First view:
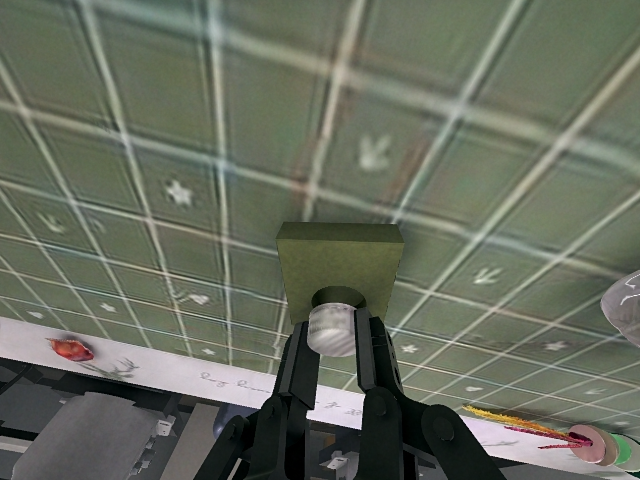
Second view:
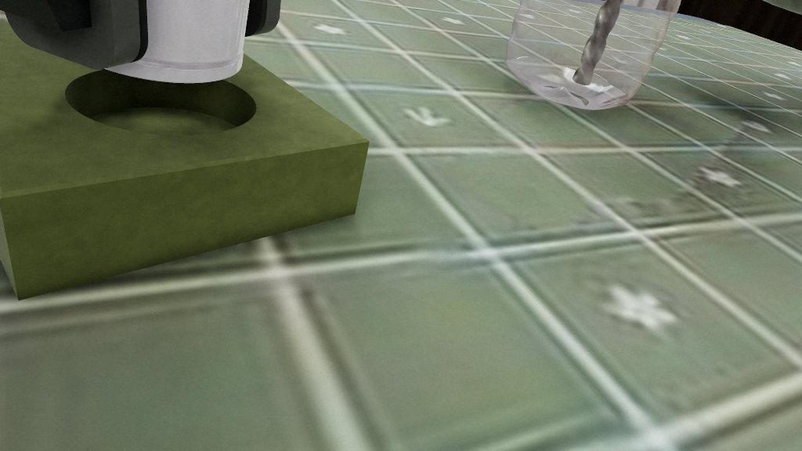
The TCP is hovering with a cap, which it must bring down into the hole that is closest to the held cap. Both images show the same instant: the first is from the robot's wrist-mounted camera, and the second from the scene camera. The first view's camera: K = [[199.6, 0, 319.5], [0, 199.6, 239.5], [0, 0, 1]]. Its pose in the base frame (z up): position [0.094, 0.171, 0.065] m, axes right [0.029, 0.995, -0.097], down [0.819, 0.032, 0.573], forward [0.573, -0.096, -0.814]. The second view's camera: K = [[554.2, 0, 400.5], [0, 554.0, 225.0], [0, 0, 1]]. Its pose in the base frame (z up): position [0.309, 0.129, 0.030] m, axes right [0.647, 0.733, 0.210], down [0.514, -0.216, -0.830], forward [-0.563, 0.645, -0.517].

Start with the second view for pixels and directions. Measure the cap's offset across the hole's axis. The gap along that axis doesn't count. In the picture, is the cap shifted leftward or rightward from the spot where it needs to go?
It's shifted leftward.
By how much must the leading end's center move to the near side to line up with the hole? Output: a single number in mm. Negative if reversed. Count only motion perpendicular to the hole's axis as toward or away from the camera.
-0.5
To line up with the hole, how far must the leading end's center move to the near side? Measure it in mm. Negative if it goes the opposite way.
-0.5
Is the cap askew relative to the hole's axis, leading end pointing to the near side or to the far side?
far side
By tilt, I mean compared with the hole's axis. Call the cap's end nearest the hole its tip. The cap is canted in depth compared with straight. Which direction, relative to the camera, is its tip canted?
Away from the camera
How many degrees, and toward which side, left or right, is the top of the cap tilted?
3 degrees, right
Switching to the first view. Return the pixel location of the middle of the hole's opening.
(338, 304)
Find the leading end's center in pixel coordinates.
(335, 317)
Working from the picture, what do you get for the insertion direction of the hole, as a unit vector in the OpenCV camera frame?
[0.10, -0.57, 0.81]
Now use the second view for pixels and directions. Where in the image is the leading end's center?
(157, 48)
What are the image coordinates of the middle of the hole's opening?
(166, 97)
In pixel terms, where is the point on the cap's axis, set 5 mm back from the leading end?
(158, 22)
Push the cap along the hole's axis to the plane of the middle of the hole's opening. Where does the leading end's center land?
(158, 97)
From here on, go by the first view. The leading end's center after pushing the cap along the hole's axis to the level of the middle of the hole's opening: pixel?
(335, 304)
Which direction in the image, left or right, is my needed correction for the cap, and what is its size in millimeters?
Right, 1.6 mm
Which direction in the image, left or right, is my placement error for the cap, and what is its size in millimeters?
Left, 1.6 mm
